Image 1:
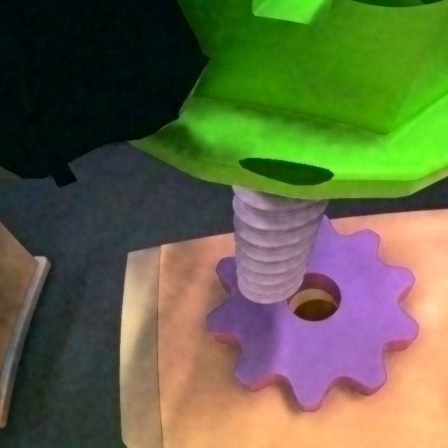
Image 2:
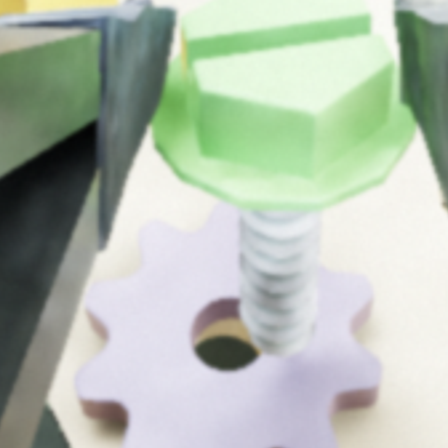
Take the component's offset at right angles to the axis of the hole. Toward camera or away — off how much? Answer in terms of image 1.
4.9 mm toward the camera.
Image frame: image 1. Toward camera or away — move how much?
4.9 mm away from the camera.
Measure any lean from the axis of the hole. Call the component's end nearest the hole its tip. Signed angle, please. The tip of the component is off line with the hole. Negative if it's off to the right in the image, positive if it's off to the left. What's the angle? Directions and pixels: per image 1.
8°
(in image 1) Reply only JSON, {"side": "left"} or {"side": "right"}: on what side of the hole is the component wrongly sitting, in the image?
{"side": "left"}
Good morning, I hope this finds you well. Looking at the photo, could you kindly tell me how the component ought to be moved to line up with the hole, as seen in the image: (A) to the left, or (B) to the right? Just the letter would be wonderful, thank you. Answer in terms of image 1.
B
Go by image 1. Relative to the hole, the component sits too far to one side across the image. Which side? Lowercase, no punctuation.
left
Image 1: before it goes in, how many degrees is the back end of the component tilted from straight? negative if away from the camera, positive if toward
+5°
